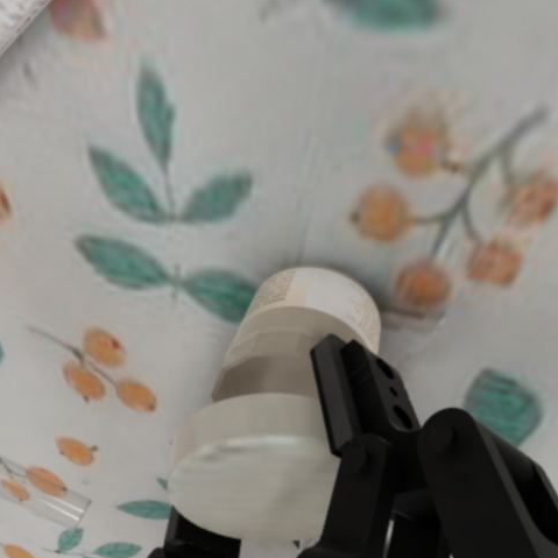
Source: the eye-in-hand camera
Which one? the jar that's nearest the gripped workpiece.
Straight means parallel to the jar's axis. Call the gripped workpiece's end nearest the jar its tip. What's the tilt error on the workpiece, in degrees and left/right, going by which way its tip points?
14° left
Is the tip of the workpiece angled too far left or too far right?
Too far left
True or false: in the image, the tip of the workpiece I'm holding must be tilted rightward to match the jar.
True
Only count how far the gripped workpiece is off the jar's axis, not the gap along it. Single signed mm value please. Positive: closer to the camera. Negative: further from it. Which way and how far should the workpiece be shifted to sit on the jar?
-2
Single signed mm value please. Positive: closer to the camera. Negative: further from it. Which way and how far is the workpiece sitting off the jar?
2
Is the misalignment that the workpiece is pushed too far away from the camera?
No
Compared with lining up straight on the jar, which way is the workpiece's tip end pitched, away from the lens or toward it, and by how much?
Toward the lens, 4°
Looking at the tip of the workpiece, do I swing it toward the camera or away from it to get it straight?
Away
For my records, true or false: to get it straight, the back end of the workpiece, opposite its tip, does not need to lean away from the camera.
True
